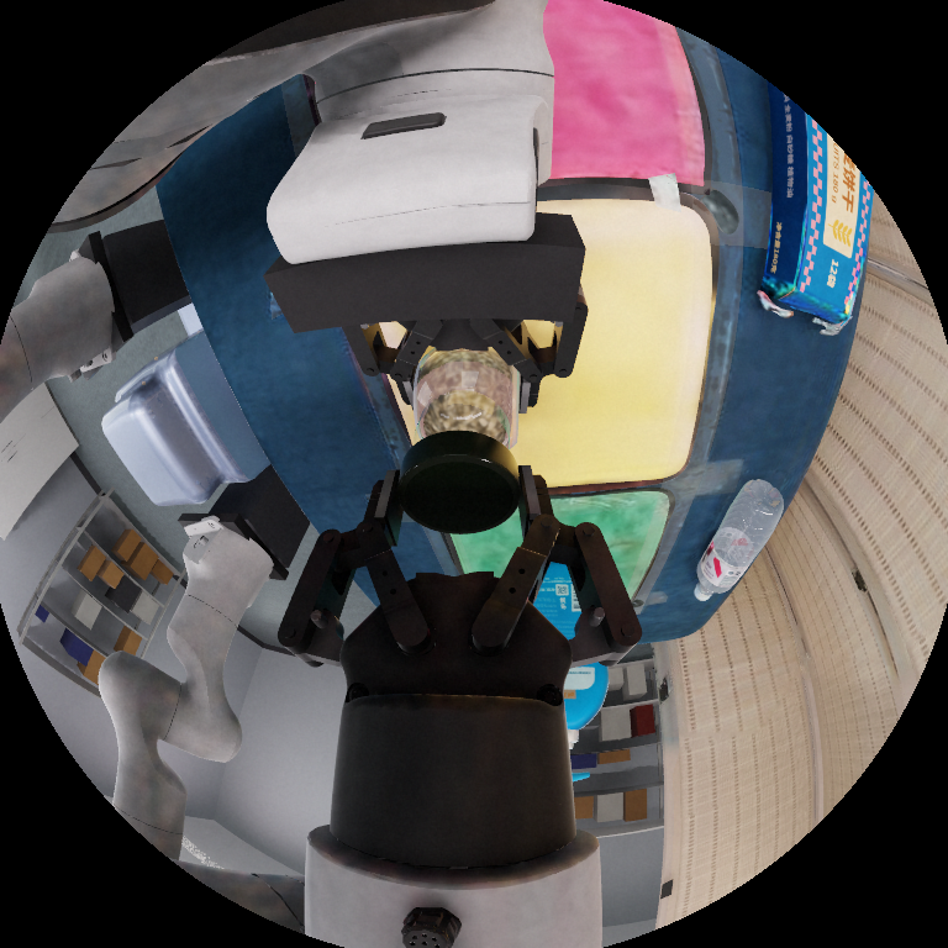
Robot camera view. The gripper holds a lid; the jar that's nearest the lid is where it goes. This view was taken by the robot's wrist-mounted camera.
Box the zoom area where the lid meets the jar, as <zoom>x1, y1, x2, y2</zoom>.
<zoom>370, 400, 570, 600</zoom>
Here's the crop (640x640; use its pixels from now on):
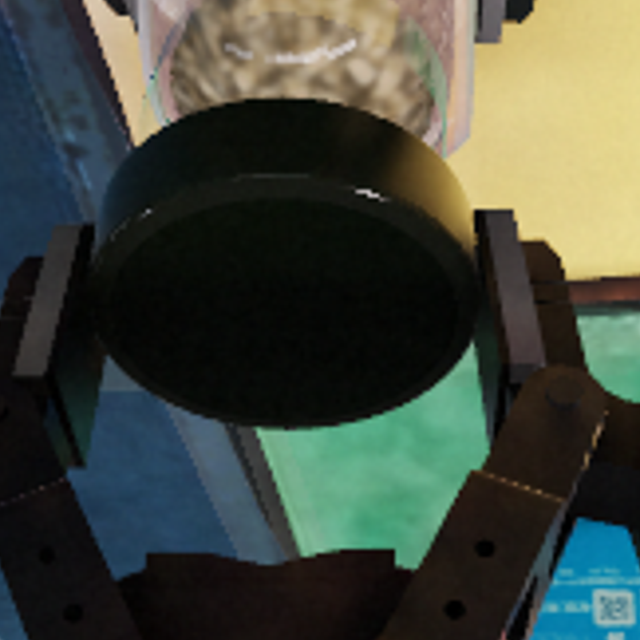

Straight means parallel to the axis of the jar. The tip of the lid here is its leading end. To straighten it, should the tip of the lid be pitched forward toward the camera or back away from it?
The tip should be pitched back away from the camera.

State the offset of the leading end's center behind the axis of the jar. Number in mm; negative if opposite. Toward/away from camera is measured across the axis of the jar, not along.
-0.6

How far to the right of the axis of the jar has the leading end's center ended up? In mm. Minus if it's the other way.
+2.4
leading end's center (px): (285, 241)
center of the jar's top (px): (296, 114)
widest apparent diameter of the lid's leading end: 375 px
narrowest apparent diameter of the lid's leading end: 261 px
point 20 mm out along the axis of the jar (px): (284, 175)
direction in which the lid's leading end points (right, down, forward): [-0.01, -0.72, 0.69]
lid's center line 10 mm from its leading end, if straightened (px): (278, 281)
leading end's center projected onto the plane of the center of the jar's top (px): (308, 114)
